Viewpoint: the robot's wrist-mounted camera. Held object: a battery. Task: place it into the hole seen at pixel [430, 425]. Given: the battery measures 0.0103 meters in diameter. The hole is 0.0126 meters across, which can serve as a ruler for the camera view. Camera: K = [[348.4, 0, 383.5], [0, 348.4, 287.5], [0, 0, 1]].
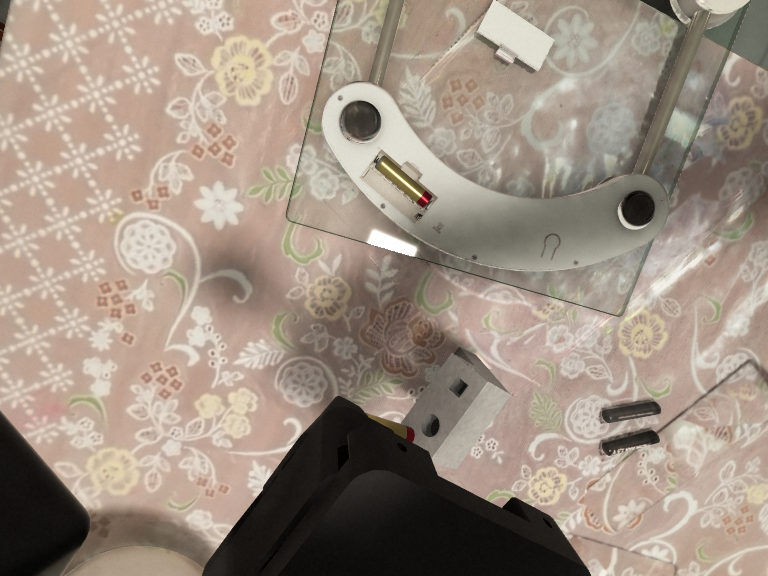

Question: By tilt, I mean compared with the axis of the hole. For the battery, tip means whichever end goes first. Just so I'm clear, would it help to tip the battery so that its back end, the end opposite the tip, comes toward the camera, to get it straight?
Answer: Yes

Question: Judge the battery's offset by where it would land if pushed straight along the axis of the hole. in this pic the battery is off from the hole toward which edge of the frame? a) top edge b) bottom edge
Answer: b

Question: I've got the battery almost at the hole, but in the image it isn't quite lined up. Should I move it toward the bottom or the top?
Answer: top

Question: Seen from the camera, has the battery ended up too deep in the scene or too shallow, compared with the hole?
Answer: Too deep

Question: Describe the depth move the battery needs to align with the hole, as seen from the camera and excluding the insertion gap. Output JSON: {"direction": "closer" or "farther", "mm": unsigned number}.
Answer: {"direction": "closer", "mm": 5.5}

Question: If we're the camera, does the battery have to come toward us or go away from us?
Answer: toward us
